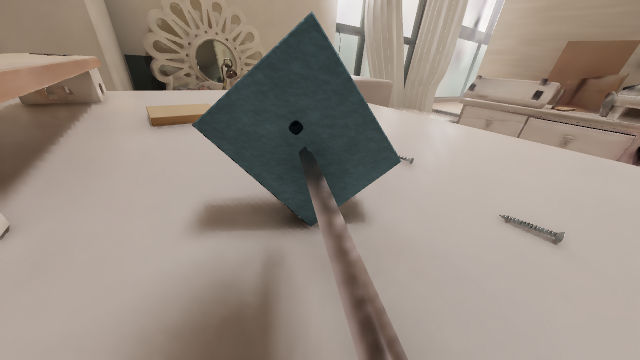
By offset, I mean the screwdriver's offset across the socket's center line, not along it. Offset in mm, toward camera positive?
-4.9 mm
